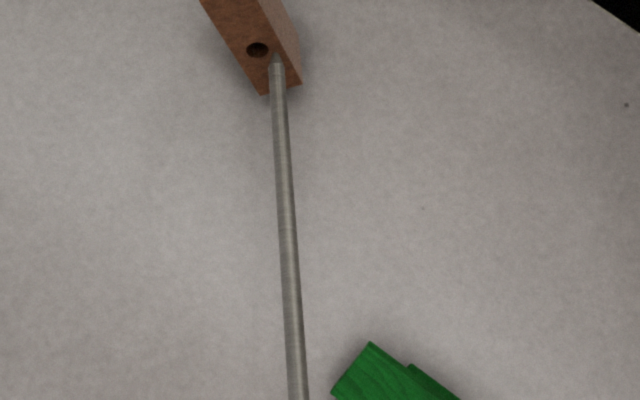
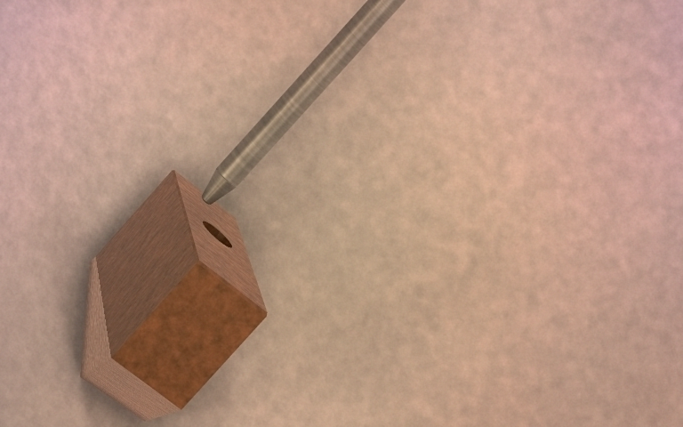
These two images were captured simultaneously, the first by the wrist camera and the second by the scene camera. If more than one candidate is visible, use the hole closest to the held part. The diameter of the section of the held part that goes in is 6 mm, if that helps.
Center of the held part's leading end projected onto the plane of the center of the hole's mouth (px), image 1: [274, 45]
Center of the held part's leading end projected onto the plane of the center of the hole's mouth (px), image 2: [193, 214]
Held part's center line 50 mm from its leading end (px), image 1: [282, 164]

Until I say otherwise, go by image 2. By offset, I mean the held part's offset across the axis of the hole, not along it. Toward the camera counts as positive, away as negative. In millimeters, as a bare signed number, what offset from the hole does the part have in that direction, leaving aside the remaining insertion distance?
1.7

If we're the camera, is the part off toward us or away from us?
toward us
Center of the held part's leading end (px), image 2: [205, 201]
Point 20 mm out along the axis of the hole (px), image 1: [259, 91]

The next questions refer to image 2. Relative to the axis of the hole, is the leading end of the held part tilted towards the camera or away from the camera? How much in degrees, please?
Away, 1°

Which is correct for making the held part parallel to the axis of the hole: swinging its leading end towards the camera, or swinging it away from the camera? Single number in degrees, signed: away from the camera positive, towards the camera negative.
-1
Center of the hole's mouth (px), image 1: [257, 50]
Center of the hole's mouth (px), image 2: [217, 234]
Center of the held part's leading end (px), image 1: [275, 54]
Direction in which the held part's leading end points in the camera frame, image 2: [-0.67, 0.73, 0.17]

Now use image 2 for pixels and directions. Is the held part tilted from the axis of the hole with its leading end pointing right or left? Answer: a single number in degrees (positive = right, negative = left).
0

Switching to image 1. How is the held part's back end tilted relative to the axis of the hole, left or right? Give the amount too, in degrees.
0°

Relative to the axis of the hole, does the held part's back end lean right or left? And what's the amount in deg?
0°
